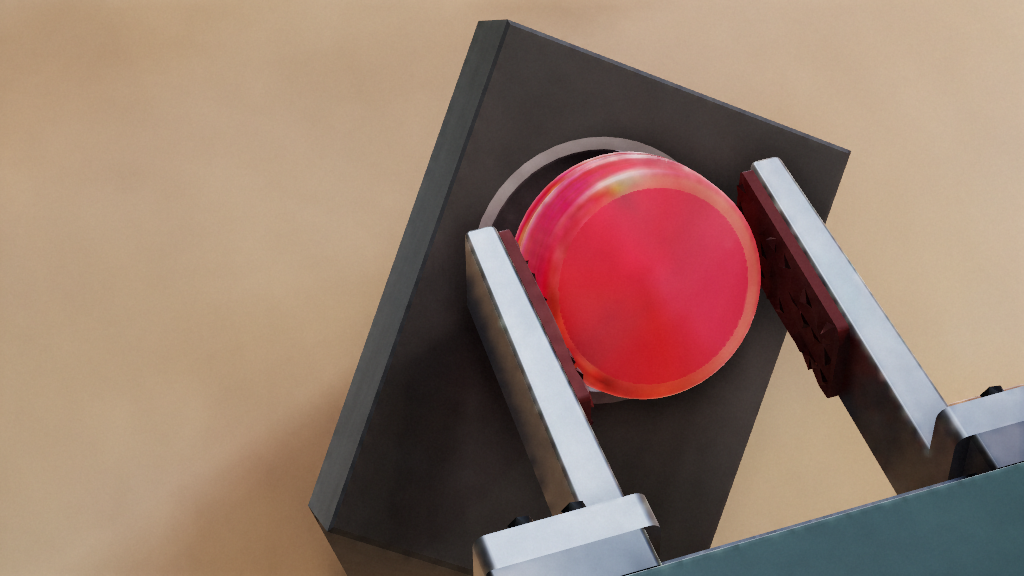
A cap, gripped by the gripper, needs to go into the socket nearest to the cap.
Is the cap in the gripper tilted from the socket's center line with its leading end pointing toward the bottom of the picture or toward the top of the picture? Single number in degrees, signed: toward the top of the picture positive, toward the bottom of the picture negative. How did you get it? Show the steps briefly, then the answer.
Leading end at [622, 268]
10 mm back along its center line: [640, 279]
If it were straight, that would be at [639, 274]
The difference has a component of 4.0 px toward the bottom of the picture
At about 5.91 px/mm, that's 4.0 / 5.91 = 0.7 mm
Its tail end leans asin(0.7 / 10) = 4° that way, so its leading end points toward the top of the picture
Answer: +4

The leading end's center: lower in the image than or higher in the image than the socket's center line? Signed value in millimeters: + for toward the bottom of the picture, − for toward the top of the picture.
-1.6

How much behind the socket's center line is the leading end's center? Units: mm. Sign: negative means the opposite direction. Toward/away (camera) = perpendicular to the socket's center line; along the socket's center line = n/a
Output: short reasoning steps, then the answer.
Leading end at [622, 268], socket at [601, 271]
Gap along the axis ≈ 3.6 mm
Pushed straight in, it lands at [616, 266]
Its miss has a component of 13.3 px away from the viewer
Scale that way ≈ 5.44 px/mm
Offset = 13.3 / 5.44 = 2.4 mm
Answer: +2.4

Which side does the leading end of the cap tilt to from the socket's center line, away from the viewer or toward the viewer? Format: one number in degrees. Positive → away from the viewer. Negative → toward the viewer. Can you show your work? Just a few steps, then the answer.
Leading end at [622, 268]
10 mm back along its center line: [640, 279]
If it were straight, that would be at [639, 274]
The difference has a component of 2.4 px away from the viewer
At about 5.61 px/mm, that's 2.4 / 5.61 = 0.4 mm
Its tail end leans asin(0.4 / 10) = 2° that way, so its leading end points toward the viewer
Answer: -2

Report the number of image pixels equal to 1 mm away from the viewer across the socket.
5.4

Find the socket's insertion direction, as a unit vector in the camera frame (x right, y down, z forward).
[-0.24, -0.11, 0.96]

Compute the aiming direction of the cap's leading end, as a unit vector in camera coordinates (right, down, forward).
[-0.26, -0.18, 0.95]
